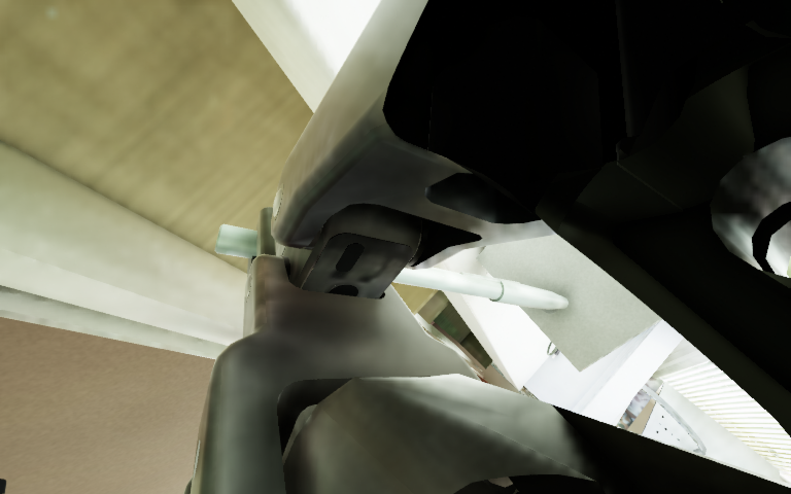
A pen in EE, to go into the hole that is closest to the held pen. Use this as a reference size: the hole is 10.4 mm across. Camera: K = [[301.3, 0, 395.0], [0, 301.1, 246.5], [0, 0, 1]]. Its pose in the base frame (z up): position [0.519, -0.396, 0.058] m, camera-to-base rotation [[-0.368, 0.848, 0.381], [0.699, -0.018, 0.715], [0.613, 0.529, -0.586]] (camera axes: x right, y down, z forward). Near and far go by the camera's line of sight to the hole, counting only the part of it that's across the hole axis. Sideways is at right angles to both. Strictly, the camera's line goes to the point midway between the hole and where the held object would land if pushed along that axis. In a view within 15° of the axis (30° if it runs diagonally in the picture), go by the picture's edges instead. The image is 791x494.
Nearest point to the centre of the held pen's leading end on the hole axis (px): x=547, y=304
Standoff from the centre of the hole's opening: 2 mm
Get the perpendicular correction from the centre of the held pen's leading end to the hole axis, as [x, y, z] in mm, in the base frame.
[5.4, 0.0, -5.2]
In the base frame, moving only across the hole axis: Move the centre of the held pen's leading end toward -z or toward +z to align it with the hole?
-z
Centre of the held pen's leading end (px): x=562, y=302
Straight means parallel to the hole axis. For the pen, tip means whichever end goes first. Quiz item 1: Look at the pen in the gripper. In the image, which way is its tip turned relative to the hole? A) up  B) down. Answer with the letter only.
B
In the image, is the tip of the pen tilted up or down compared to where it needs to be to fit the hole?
down
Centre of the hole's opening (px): x=549, y=303
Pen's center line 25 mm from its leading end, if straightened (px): x=546, y=310
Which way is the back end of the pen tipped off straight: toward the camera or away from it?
The back end is tipped away from the camera.
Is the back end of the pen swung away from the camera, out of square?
Yes
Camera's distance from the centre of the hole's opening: 18.7 cm
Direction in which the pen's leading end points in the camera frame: [0.86, 0.20, 0.47]
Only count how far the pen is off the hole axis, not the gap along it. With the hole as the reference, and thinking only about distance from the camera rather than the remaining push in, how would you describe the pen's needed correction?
Further from the camera
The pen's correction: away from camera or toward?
Away from the camera.
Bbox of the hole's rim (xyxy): [539, 294, 559, 313]
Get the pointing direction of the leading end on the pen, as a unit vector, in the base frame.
[0.03, 0.93, 0.35]
